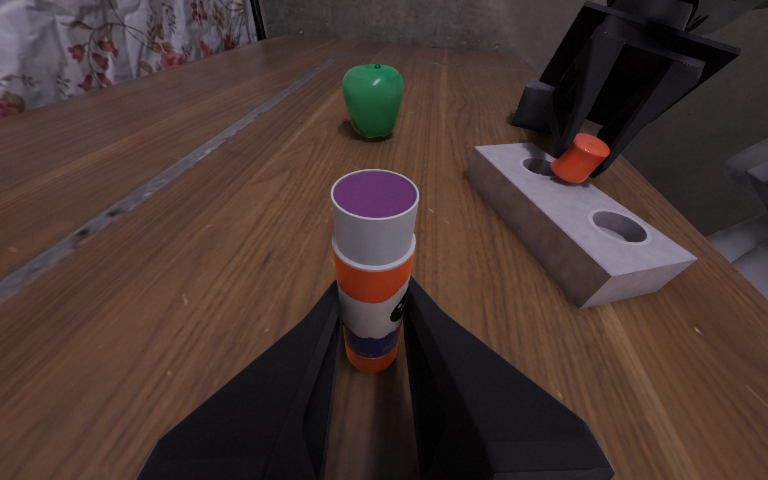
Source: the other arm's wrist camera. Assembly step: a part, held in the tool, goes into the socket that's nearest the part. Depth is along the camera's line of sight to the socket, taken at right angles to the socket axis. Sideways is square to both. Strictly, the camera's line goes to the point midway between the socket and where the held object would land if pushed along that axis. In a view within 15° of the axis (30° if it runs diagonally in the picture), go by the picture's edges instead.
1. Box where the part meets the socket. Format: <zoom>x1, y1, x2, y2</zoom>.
<zoom>490, 100, 630, 240</zoom>
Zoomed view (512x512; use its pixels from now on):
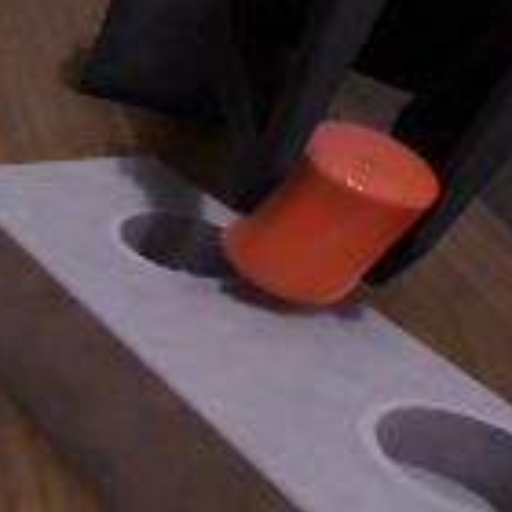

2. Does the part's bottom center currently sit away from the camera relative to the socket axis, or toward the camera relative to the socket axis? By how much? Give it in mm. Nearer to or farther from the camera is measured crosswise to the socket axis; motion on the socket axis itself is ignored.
Toward, 6.5 mm

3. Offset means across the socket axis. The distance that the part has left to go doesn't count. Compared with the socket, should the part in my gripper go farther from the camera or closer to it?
It should go farther from the camera.

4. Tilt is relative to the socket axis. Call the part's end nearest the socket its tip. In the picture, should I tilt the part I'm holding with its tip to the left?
No

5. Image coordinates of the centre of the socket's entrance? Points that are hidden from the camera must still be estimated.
(188, 244)

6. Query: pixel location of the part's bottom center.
(282, 260)

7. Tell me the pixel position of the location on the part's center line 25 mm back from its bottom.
(372, 160)

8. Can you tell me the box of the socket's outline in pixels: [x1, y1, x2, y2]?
[119, 212, 260, 278]

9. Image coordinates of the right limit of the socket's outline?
(259, 266)

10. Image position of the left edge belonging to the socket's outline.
(121, 223)

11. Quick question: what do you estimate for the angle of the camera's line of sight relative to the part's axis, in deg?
63.1°

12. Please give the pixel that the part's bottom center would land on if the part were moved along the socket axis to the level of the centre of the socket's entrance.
(269, 283)

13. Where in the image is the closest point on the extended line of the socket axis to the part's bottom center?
(199, 222)
